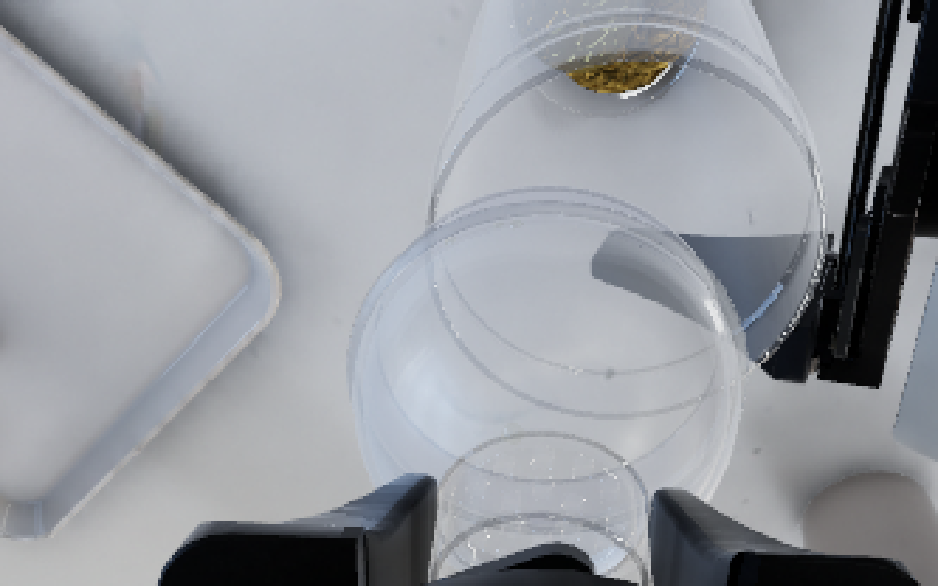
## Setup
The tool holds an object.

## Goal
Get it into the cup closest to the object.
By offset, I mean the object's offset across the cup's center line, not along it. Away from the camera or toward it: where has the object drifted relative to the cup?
Away from it
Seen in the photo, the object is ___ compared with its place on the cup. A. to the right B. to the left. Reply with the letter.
B
